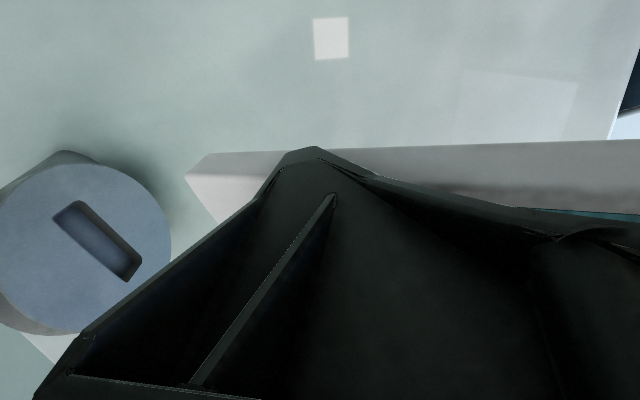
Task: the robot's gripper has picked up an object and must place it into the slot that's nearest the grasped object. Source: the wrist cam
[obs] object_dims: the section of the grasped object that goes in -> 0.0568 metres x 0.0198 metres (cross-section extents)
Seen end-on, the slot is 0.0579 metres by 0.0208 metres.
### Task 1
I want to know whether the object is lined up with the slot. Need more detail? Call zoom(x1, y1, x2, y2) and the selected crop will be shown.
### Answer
zoom(0, 50, 320, 370)
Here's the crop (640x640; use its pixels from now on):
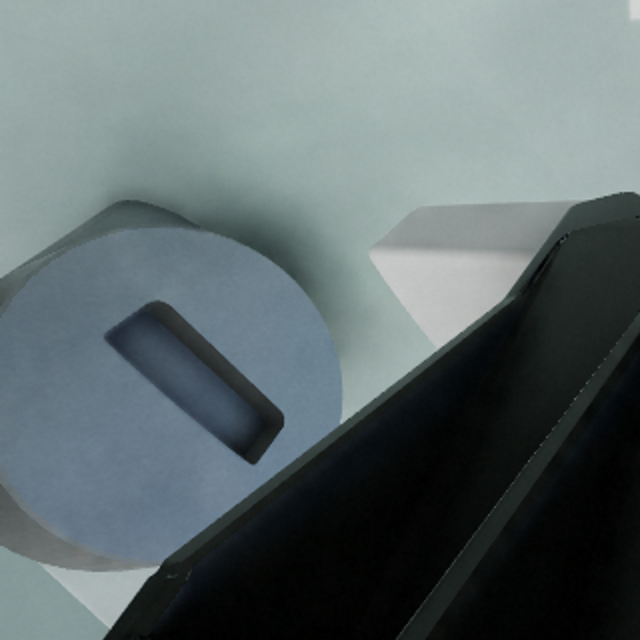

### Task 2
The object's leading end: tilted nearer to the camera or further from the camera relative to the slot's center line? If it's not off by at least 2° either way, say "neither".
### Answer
further

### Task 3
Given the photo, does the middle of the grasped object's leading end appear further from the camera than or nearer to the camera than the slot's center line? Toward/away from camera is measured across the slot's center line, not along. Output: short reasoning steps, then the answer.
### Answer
Leading end at [449, 312], slot at [206, 384]
Gap along the axis ≈ 97.2 mm
Pushed straight in, it lands at [192, 385]
Its miss has a component of 13.9 px nearer to the camera
Scale that way ≈ 3.4 px/mm
Offset = 13.9 / 3.4 = 4.1 mm
So: nearer

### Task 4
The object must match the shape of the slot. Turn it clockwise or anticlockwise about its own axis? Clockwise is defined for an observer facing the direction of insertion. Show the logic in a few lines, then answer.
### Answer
Across its leading end, its midline runs from [426, 339] to [470, 287]
Matched to the slot, that would run from [424, 337] to [472, 289]
So it's rolled about 5° anticlockwise
So: clockwise

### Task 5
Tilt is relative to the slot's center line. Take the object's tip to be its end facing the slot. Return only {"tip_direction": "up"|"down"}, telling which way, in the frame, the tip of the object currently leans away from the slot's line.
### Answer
{"tip_direction": "up"}

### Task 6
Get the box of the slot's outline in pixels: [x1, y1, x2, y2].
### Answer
[98, 293, 290, 469]

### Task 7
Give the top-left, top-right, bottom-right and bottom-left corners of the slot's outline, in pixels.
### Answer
[98, 338], [157, 293], [290, 419], [252, 469]

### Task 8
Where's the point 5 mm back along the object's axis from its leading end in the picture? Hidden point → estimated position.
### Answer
[463, 314]

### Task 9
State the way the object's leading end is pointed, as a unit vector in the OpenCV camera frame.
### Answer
[-0.85, -0.06, 0.53]

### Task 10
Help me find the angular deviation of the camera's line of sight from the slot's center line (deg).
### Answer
34°
